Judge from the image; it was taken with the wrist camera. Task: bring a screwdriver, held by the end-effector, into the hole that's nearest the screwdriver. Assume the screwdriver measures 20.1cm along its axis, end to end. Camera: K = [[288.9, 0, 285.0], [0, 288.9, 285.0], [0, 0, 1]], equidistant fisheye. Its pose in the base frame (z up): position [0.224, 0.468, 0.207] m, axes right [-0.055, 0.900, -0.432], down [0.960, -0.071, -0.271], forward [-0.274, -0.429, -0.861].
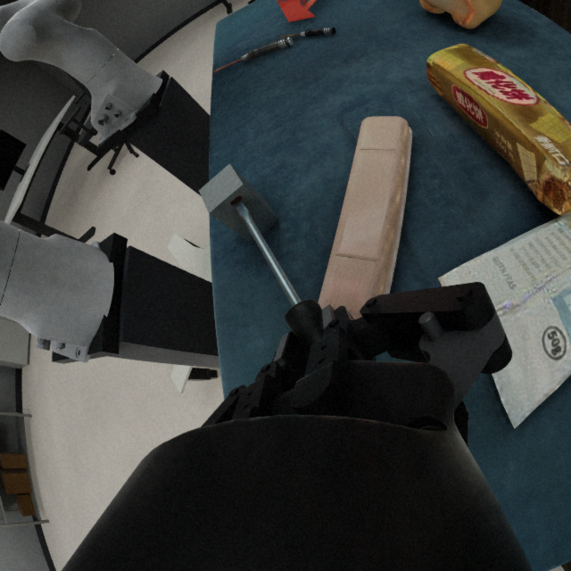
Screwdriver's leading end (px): x=238, y=204
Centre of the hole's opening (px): x=236, y=200
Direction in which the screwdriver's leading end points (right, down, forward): [-0.45, -0.76, 0.47]
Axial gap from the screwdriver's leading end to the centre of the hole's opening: 2.8 mm
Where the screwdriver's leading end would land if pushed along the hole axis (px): x=237, y=202
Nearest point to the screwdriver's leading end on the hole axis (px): x=237, y=202
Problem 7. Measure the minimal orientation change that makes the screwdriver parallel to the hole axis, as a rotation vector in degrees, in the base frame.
[0, 0, -1]
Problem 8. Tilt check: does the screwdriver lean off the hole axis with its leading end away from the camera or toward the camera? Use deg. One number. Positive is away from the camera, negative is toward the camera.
+0.6
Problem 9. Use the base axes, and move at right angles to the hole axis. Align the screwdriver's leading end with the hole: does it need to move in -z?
No
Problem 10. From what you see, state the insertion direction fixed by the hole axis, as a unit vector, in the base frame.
[-0.84, -0.54, 0.00]
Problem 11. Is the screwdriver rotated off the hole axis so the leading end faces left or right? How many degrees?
Left, 0.8 deg
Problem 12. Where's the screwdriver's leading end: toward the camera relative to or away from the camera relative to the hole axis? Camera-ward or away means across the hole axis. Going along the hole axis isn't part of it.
Away
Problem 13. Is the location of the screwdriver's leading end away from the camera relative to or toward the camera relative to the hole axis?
Away
